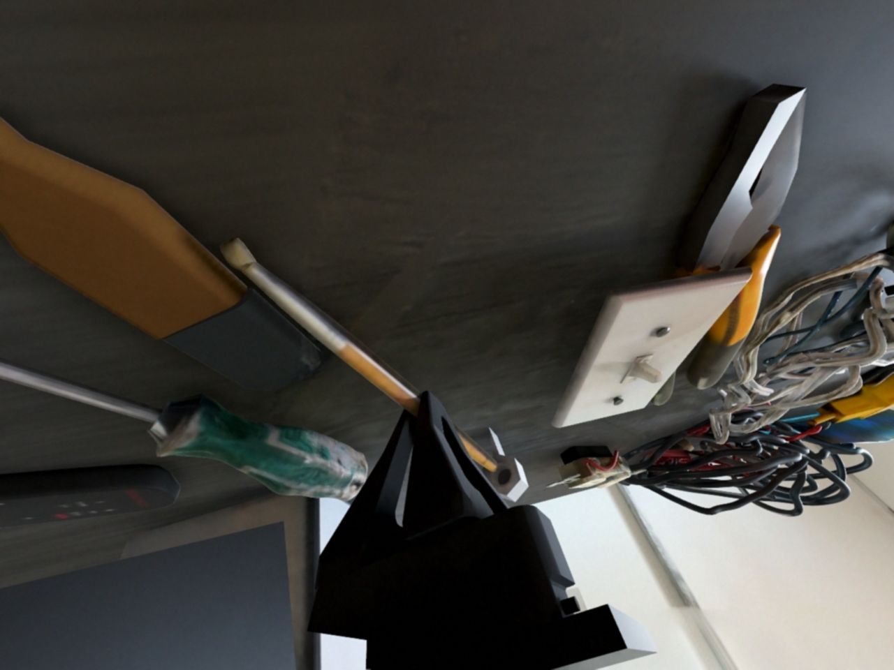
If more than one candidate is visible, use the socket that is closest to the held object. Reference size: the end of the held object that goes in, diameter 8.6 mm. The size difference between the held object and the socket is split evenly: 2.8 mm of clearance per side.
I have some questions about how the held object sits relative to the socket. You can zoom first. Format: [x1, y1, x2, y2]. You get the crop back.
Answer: [450, 420, 550, 520]
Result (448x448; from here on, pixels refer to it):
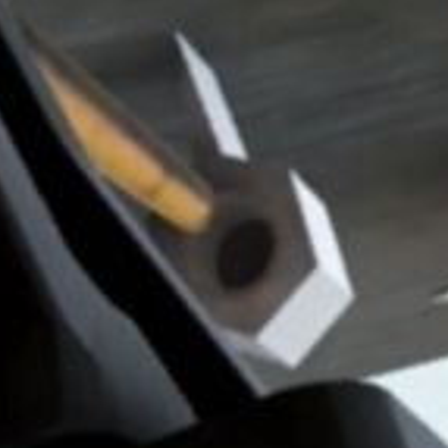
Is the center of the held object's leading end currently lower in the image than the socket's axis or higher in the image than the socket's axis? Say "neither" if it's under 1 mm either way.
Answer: Higher
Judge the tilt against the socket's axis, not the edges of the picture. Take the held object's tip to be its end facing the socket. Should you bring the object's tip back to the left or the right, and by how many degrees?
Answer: The left, 5°
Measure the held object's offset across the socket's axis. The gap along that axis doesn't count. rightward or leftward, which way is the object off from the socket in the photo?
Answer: leftward
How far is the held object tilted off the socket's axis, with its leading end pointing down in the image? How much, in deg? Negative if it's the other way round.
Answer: 4
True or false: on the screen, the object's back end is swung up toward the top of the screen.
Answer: True
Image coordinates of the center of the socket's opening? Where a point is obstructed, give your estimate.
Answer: (229, 239)
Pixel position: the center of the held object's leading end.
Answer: (198, 210)
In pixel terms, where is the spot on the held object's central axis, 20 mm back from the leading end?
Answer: (145, 166)
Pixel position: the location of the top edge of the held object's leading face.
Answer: (196, 186)
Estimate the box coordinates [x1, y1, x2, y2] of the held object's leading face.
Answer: [177, 187, 219, 234]
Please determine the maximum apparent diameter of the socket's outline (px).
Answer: 100 px
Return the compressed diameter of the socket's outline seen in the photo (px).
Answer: 89 px
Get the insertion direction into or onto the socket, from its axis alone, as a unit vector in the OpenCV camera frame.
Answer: [0.42, 0.58, 0.70]
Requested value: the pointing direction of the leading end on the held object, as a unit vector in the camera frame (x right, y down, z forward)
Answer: [0.50, 0.60, 0.62]
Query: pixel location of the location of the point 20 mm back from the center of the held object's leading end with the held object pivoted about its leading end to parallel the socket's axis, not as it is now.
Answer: (157, 174)
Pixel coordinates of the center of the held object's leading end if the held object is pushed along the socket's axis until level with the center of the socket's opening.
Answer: (202, 213)
